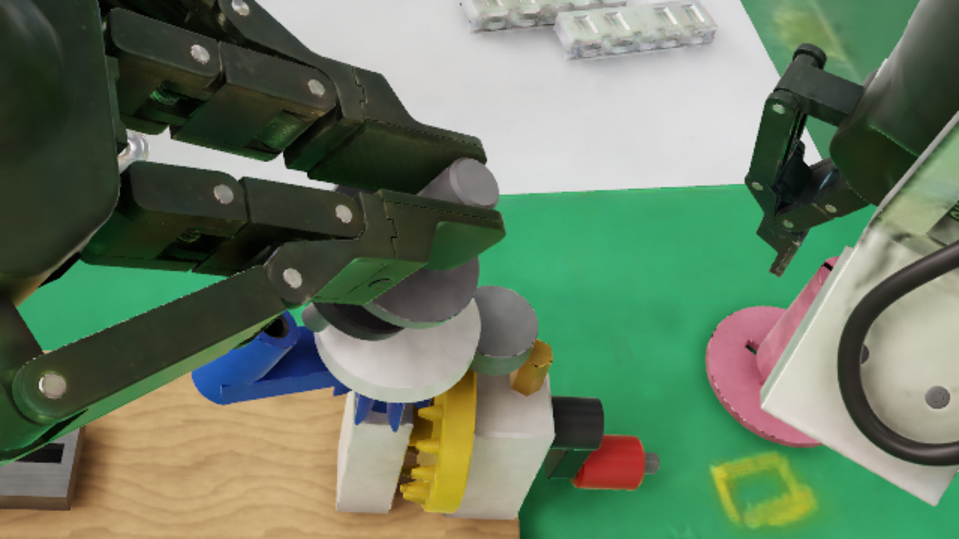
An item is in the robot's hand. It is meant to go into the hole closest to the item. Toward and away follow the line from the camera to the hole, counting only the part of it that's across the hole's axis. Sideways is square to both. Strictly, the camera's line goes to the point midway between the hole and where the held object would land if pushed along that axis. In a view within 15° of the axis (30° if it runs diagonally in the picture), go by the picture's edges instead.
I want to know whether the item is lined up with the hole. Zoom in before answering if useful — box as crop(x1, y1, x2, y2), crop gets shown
crop(230, 250, 380, 400)
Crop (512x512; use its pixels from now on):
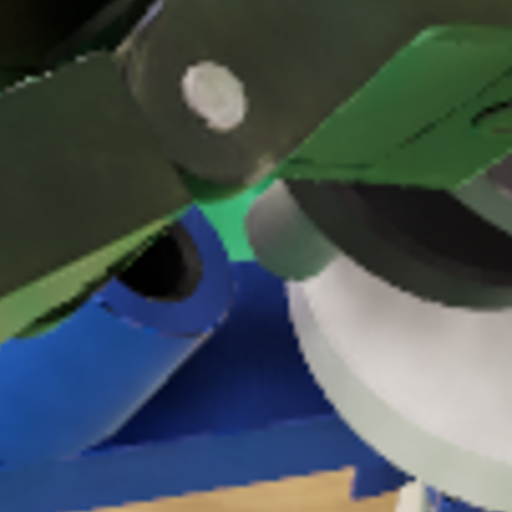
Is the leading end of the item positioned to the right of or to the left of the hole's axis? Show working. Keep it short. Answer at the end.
Leading end at (284, 239), hole at (146, 249)
Gap along the axis ≈ 5.4 mm
Pushed straight in, it lands at (249, 277)
Its miss has a component of 95.2 px to the right
Scale that way ≈ 12.31 px/mm
Offset = 95.2 / 12.31 = 7.7 mm
Answer: right
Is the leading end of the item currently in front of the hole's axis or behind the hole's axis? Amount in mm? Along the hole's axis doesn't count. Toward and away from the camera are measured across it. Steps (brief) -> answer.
Leading end at (284, 239), hole at (146, 249)
Gap along the axis ≈ 5.4 mm
Pushed straight in, it lands at (249, 277)
Its miss has a component of 48.1 px away from the viewer
Scale that way ≈ 8.17 px/mm
Offset = 48.1 / 8.17 = 5.9 mm
Answer: behind, 5.9 mm
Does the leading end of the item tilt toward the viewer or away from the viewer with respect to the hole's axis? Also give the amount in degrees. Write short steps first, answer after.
If it were straight, the item would be seen about 50° from end-on
It's seen about 38° from end-on
Its back end leans 50 - 38 = 12° toward the viewer, so its leading end points away from the viewer
Answer: away, 12 degrees
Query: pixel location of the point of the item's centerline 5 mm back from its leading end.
(313, 214)
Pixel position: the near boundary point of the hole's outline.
(121, 276)
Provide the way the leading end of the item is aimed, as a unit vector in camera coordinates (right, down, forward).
[-0.58, 0.43, 0.69]
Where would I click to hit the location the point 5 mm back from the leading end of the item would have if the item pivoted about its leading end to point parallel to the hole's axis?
(316, 204)
